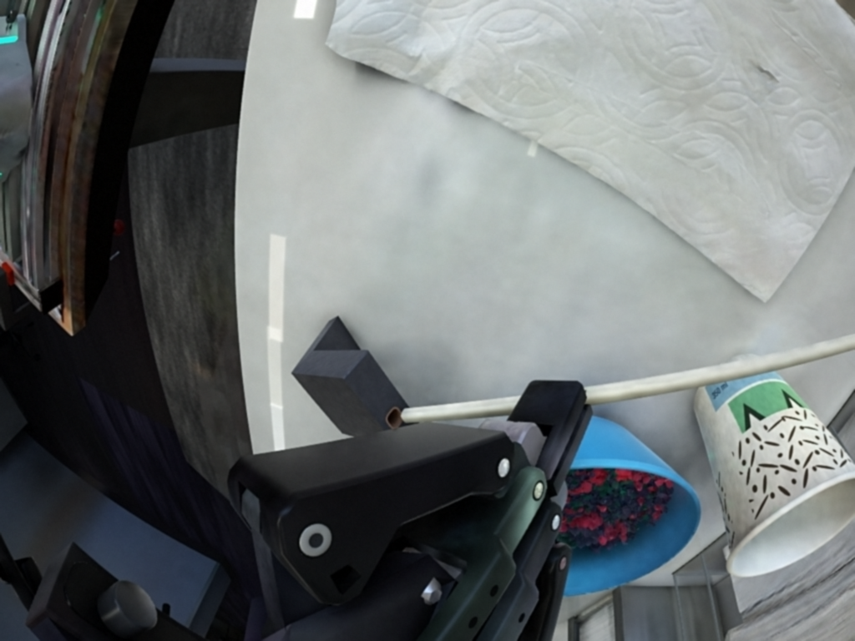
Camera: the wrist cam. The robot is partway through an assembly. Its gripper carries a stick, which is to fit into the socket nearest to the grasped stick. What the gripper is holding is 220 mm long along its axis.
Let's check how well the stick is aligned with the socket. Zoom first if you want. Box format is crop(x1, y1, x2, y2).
crop(360, 360, 460, 460)
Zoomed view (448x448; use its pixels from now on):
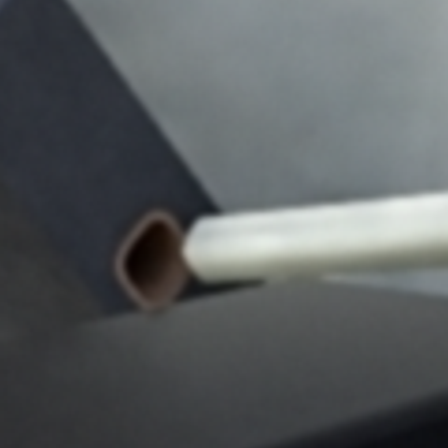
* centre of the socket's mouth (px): (156, 261)
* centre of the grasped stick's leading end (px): (200, 250)
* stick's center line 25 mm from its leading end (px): (408, 234)
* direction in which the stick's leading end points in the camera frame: [-0.79, 0.20, 0.57]
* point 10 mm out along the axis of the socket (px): (224, 273)
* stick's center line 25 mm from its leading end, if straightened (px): (386, 279)
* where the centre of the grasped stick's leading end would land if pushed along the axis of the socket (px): (179, 247)
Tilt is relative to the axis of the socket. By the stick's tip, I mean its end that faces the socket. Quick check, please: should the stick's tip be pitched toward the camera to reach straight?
No
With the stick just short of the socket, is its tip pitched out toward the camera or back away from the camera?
Out toward the camera
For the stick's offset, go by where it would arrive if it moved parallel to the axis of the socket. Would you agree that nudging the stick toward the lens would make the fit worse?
No
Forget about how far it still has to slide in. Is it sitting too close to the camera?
No
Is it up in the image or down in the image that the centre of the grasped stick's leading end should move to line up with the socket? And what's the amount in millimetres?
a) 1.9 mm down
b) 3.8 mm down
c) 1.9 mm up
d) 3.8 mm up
a
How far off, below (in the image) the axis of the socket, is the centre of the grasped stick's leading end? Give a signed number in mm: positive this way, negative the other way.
-1.9
